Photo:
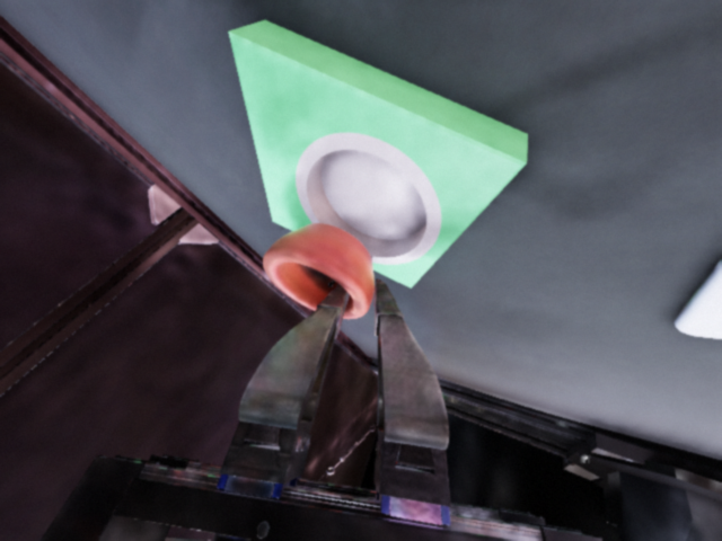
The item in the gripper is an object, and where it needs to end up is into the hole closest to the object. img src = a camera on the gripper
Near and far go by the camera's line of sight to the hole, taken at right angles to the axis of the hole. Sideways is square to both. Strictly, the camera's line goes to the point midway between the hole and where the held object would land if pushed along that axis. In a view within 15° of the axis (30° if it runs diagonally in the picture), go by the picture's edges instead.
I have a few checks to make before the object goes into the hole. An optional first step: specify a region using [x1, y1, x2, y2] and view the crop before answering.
[250, 120, 470, 340]
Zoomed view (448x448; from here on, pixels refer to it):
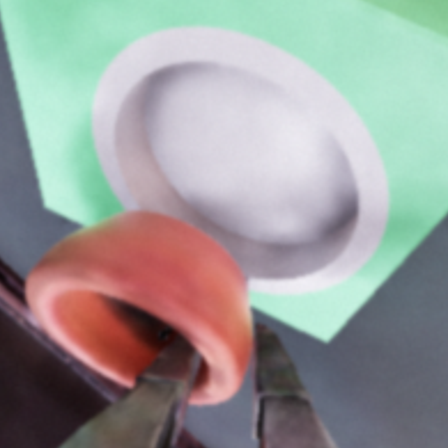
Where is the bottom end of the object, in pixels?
(173, 270)
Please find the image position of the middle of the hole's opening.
(228, 192)
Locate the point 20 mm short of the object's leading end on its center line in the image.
(147, 317)
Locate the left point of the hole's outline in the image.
(116, 118)
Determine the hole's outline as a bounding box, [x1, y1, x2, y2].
[114, 62, 357, 279]
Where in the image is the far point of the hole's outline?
(189, 253)
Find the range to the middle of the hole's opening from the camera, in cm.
13.1 cm
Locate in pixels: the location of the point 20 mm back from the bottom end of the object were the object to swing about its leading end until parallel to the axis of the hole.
(144, 316)
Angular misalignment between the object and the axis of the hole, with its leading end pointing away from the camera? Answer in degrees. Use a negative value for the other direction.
+2
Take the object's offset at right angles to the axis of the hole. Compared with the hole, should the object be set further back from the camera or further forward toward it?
Further forward
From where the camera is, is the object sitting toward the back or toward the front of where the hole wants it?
back
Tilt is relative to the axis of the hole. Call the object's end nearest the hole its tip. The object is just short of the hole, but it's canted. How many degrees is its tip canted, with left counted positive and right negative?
+2°
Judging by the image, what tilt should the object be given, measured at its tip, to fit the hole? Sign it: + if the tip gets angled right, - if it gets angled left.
2°
